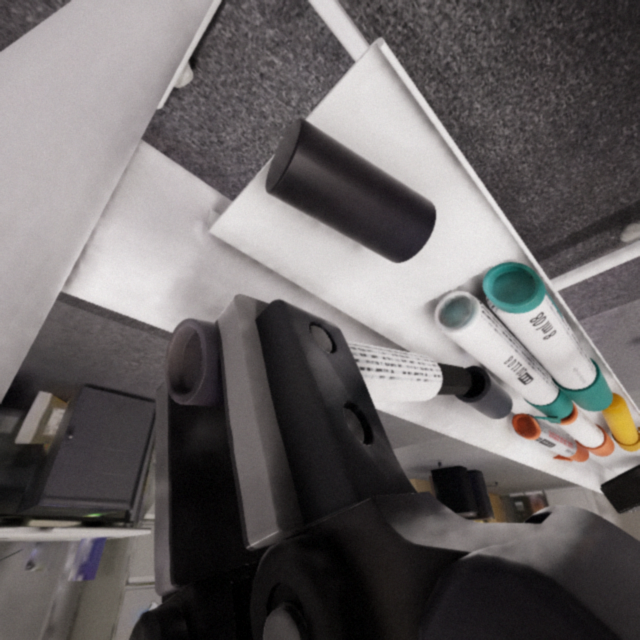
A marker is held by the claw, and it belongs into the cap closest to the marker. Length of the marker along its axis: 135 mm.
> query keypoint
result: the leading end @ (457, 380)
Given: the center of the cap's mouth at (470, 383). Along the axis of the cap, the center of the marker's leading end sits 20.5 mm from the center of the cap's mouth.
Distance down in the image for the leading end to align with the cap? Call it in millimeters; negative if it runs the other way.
-5.1
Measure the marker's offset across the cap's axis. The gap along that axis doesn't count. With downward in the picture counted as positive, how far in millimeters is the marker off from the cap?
+5.1 mm
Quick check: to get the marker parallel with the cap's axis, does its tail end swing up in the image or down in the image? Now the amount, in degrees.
15° up
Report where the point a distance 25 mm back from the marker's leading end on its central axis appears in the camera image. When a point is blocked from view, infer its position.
(435, 378)
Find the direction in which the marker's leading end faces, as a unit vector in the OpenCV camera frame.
[0.67, 0.16, 0.72]
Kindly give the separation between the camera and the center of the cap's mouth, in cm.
19.4 cm
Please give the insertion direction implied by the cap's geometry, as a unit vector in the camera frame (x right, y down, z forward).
[0.65, 0.42, 0.63]
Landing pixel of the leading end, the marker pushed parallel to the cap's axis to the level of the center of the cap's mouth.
(473, 392)
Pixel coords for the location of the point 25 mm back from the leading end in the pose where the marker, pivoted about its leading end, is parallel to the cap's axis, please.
(434, 362)
